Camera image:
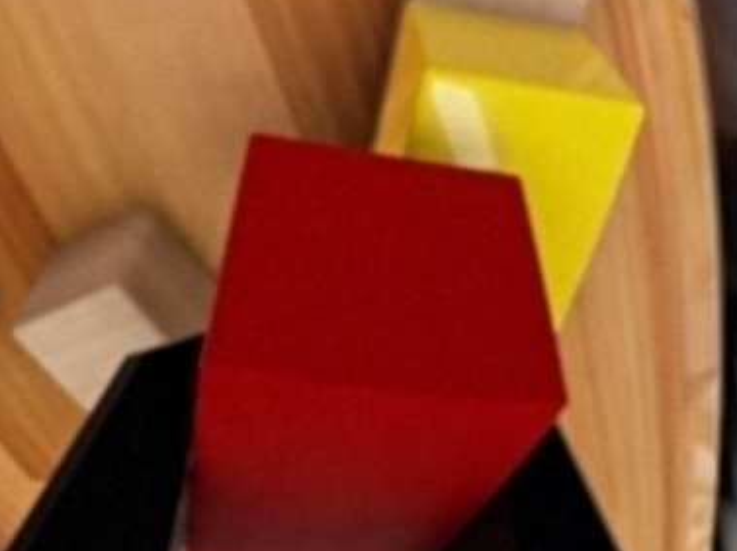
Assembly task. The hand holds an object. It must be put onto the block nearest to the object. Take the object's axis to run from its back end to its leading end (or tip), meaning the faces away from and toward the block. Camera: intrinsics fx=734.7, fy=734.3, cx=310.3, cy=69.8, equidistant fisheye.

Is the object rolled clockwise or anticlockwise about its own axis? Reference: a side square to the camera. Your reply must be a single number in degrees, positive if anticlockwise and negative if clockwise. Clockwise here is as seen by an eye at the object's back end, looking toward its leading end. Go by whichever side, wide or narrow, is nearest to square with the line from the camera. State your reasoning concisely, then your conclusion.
Across its leading end, its midline runs from (223, 308) to (446, 340)
Square to the camera, that would run from (223, 319) to (450, 330)
So it's rolled about 9° clockwise
So: -9
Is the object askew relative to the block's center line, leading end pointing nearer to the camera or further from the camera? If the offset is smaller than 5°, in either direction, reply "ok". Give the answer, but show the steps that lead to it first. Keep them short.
If it were straight, the object would be seen about 42° from end-on
It's seen about 53° from end-on
Its back end leans 53 - 42 = 11° further from the camera, so its leading end points nearer to the camera
So: nearer
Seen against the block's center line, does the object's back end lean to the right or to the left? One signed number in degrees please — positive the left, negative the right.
+2
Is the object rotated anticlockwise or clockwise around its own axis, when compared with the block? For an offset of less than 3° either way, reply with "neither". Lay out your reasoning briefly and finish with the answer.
Across its leading end, its midline runs from (223, 308) to (446, 340)
Matched to the block, that would run from (223, 310) to (447, 339)
So it's rolled about 1° clockwise
So: neither
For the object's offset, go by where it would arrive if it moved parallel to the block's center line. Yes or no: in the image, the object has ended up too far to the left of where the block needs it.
Yes
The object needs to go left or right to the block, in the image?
Right
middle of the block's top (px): (478, 288)
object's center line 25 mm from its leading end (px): (326, 501)
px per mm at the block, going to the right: 7.1
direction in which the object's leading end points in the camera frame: [0.07, -0.54, 0.84]
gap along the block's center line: 7.9 mm
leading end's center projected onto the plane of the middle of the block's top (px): (338, 289)
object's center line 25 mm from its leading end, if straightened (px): (329, 480)
